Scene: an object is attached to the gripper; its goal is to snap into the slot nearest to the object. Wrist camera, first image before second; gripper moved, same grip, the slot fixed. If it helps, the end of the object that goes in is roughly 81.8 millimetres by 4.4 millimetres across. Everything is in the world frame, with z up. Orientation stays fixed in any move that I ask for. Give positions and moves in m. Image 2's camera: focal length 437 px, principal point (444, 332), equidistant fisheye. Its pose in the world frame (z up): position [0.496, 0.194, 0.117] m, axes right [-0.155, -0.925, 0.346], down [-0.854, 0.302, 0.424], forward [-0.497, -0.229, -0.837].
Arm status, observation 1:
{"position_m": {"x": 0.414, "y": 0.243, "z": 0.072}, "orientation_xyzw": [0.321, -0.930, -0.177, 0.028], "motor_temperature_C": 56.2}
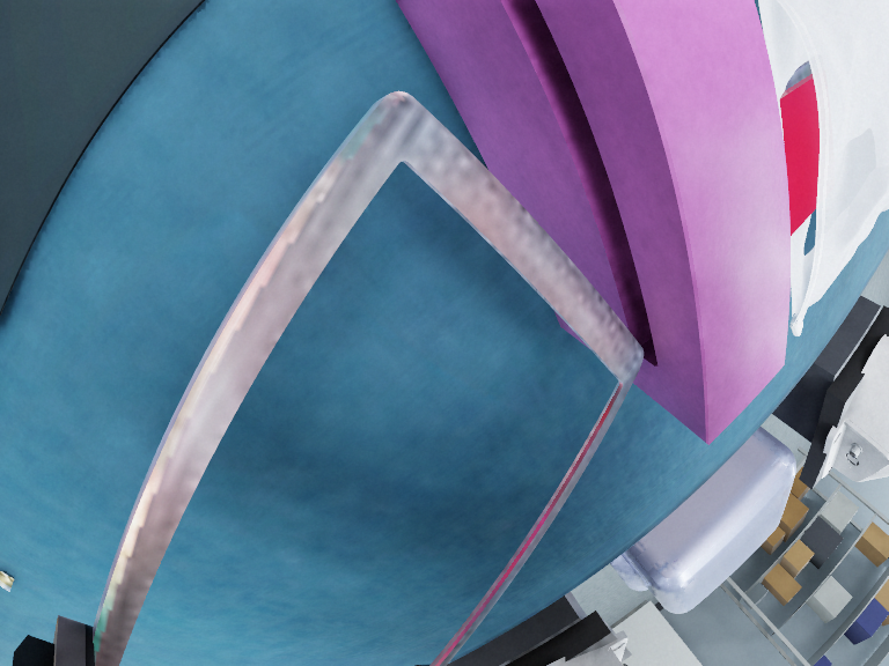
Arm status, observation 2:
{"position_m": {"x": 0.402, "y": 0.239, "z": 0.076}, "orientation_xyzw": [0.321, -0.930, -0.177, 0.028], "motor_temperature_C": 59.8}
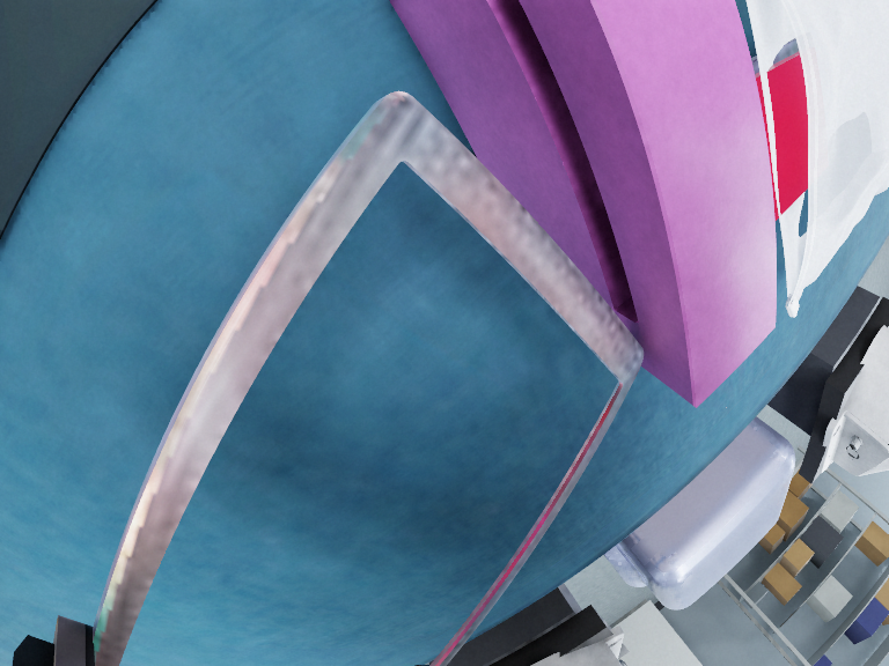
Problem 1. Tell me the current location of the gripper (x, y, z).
{"x": 0.402, "y": 0.239, "z": 0.076}

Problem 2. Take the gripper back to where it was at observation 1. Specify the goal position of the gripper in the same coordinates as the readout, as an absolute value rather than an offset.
{"x": 0.414, "y": 0.243, "z": 0.072}

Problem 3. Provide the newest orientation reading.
[0.321, -0.930, -0.177, 0.028]
